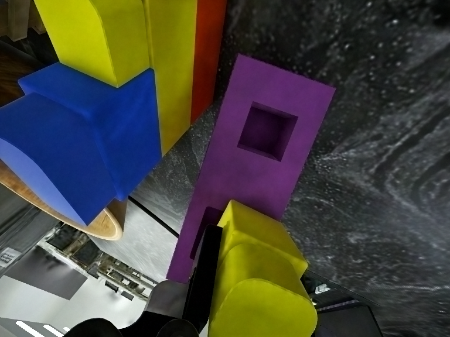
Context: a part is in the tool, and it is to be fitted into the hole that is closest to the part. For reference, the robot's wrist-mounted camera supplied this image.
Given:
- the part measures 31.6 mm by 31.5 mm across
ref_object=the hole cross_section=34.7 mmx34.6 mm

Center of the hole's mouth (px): (226, 241)
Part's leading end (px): (243, 235)
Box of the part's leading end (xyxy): [205, 198, 283, 271]
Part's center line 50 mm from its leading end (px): (258, 307)
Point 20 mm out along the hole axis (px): (225, 263)
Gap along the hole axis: 5 mm
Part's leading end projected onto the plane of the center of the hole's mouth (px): (243, 231)

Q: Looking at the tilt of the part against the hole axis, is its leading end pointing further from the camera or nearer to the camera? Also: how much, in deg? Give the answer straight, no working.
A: Further, 2.4 degrees

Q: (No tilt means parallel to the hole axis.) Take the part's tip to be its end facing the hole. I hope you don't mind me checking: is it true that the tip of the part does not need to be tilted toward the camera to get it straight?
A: No

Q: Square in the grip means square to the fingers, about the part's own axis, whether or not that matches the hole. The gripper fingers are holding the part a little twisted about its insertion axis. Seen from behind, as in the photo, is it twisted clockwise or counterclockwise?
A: Clockwise

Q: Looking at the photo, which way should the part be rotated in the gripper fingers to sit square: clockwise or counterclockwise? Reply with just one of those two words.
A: counterclockwise

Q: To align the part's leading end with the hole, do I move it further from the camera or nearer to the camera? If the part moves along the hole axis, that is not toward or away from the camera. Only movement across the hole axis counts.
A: Further

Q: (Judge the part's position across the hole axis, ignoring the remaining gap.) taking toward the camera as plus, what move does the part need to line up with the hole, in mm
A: -6 mm

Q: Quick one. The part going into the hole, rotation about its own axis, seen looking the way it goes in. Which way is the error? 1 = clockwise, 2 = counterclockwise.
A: 1

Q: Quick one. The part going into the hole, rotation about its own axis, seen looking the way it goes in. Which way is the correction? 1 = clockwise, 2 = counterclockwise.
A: 2

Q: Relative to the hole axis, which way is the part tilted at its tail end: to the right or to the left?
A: Right

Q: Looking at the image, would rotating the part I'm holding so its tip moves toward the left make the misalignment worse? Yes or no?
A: Yes
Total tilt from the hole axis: 3.3 degrees
